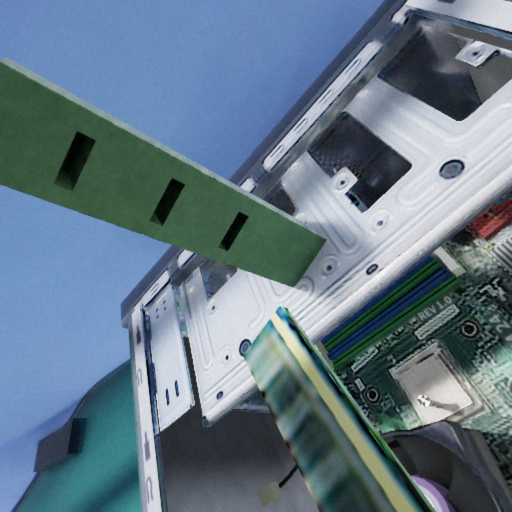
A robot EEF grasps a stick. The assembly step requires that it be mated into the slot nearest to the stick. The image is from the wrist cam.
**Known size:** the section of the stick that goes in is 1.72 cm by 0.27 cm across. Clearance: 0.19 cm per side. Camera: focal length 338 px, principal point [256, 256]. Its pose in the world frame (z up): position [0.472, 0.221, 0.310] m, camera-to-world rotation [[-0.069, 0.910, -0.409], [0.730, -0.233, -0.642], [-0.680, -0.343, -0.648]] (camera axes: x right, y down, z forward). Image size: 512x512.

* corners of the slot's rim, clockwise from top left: [171, 178], [185, 184], [162, 225], [149, 220]
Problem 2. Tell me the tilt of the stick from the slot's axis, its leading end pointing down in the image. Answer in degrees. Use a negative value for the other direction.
-2
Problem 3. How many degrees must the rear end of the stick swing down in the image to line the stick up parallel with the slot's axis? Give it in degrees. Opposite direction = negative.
-2
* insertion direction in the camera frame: [-0.47, -0.48, 0.74]
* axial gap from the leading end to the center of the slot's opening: 83 mm
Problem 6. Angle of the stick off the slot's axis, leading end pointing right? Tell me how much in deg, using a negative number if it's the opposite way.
+4
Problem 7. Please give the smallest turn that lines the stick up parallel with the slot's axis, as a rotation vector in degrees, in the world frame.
[-2, 2, 4]
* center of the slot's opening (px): [167, 202]
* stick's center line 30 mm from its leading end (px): [330, 440]
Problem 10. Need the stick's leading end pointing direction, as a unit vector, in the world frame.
[-0.75, -0.66, -0.04]
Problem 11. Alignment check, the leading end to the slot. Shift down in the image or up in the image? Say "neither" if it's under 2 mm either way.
up
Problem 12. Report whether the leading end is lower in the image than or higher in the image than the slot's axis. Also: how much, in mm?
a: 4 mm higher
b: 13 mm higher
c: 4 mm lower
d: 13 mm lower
c
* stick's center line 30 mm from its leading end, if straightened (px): [340, 432]
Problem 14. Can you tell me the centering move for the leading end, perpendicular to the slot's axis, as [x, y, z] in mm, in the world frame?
[-1.3, 1.3, 3.9]
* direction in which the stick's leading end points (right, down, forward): [-0.40, -0.52, 0.76]
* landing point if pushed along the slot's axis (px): [172, 210]
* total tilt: 5 deg
